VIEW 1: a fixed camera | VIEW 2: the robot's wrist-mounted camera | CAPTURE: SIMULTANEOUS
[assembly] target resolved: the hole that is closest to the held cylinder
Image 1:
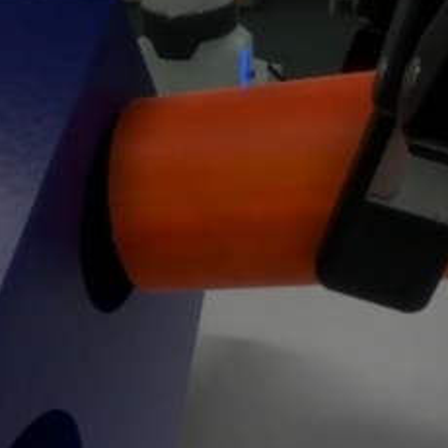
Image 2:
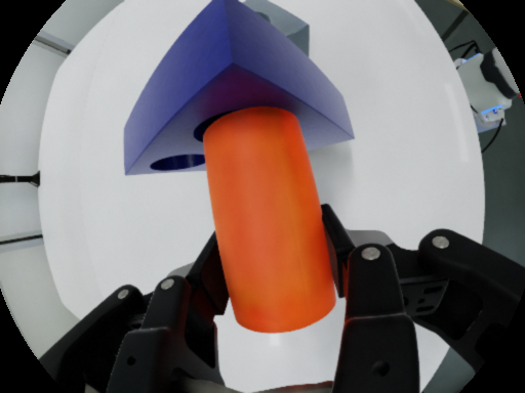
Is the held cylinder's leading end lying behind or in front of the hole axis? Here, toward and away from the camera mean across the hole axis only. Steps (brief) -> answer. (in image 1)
Image 1: leading end at (147, 193), hole at (124, 208)
Image 2: leading end at (251, 134), hole at (241, 129)
Let g be the gap along the axis, d the offset away from image 1's camera, and s the offset downward in image 1
s ≈ -3.9 mm
In image 1 it looks 4.9 mm out along the axis: 0.93 g + 0.36 d + 0.01 s = 4.9
In image 2 it looks 4.4 mm across the axis (right is positive): 0.93 d - 0.36 s = 4.4
Solving: g = 4.1 mm, d = 3.2 mm
So: behind
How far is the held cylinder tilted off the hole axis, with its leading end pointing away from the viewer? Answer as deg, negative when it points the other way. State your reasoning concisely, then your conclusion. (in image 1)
If it were straight, the held cylinder would be seen about 71° from end-on
It's seen about 69° from end-on
Its tail end leans 71 - 69 = 2° toward the viewer, so its leading end points away from the viewer
So: 2
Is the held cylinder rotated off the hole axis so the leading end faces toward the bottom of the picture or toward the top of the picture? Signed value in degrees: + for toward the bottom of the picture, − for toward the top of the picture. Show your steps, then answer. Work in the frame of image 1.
Leading end at (147, 193)
30 mm back along its center line: (271, 183)
If it were straight, that would be at (272, 203)
The difference has a component of 20.0 px toward the top of the picture
At about 4.43 px/mm, that's 20.0 / 4.43 = 4.5 mm
Its tail end leans asin(4.5 / 30) = 9° that way, so its leading end points toward the bottom of the picture
So: 9
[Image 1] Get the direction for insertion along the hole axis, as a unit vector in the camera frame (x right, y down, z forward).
[-0.98, -0.05, 0.20]
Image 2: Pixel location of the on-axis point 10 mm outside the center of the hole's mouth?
(244, 148)
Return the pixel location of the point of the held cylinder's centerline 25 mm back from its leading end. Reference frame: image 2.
(261, 185)
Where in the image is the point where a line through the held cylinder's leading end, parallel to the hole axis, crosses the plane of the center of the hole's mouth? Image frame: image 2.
(250, 126)
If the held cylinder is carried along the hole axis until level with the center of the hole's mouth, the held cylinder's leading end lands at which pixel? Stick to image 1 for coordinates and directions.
(131, 191)
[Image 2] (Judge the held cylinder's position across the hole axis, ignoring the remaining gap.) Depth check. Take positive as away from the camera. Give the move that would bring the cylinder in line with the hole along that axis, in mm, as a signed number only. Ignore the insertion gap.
+2.4
